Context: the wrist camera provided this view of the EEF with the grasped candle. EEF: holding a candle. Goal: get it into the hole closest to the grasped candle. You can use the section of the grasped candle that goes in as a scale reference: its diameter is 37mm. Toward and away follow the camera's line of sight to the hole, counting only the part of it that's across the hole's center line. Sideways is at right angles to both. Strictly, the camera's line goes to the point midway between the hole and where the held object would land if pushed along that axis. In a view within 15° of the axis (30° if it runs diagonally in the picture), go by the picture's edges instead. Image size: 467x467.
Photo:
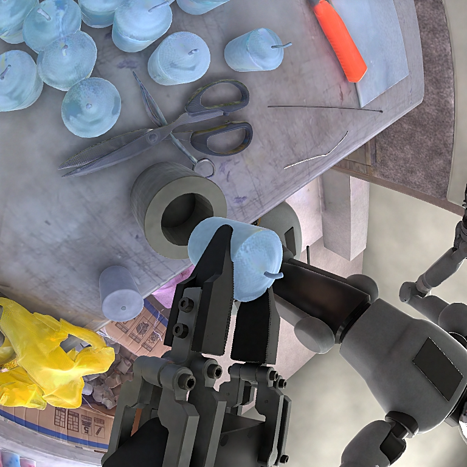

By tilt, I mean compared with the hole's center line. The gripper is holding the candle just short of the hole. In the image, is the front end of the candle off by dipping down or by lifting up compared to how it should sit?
down
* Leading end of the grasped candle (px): (210, 243)
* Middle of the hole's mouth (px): (188, 220)
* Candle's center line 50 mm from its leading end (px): (273, 274)
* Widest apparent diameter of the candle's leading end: 55 px
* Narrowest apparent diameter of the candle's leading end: 42 px
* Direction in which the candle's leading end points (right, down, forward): [-0.64, -0.26, 0.72]
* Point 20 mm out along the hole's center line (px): (200, 232)
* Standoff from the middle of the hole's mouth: 35 mm
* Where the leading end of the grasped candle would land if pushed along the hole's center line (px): (188, 220)
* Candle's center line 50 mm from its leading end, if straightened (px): (261, 292)
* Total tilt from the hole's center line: 11.6°
